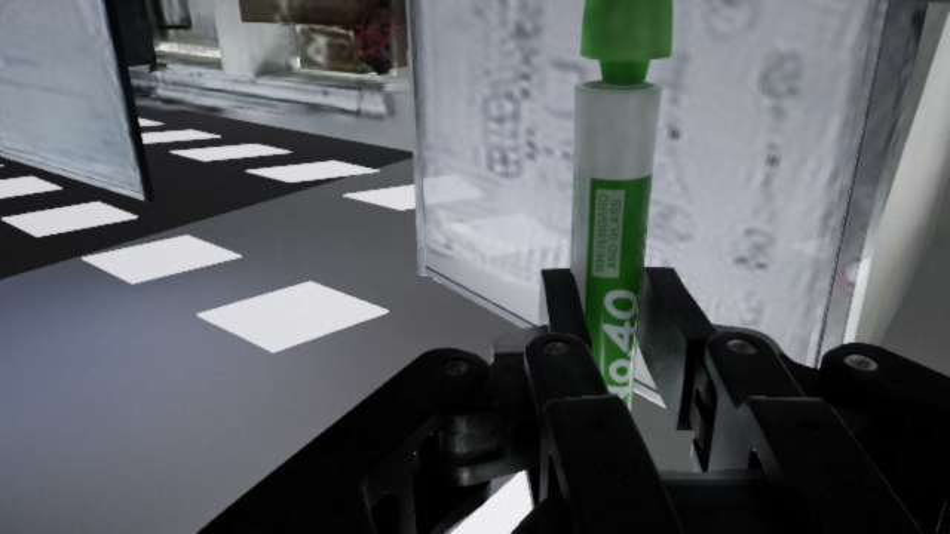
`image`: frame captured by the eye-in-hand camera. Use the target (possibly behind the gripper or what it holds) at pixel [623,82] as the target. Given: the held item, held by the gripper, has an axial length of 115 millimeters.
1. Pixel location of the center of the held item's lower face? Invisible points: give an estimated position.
x=617, y=84

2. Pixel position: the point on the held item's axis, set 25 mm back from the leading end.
x=610, y=198

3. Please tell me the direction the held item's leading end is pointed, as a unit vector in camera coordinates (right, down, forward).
[-0.02, -0.92, -0.39]

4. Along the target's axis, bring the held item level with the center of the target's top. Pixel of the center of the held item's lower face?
x=618, y=82

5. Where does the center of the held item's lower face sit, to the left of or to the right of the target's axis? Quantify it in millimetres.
1.1 mm left

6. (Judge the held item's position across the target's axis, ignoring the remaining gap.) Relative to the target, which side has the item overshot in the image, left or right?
Left
